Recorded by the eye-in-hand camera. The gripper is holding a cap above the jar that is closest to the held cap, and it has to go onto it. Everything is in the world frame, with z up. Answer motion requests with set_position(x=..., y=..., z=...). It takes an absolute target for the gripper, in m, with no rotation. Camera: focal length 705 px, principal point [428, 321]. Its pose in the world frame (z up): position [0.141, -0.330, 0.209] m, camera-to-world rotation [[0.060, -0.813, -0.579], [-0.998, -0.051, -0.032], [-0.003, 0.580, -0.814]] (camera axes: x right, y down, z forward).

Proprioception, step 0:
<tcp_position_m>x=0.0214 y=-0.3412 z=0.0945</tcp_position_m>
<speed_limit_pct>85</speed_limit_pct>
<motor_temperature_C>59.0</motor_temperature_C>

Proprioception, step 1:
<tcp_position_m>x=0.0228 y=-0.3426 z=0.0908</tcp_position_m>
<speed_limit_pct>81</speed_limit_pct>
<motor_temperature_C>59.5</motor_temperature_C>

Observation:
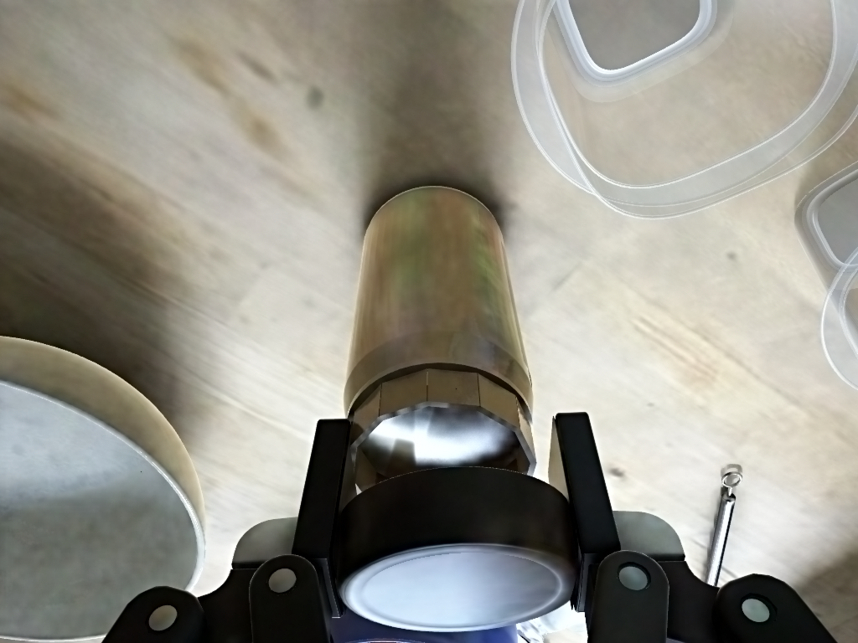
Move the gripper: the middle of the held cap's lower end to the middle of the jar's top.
set_position(x=0.0226, y=-0.3395, z=0.0772)
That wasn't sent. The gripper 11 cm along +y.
set_position(x=0.0228, y=-0.2326, z=0.0908)
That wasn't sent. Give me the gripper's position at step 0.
x=0.0214 y=-0.3412 z=0.0945
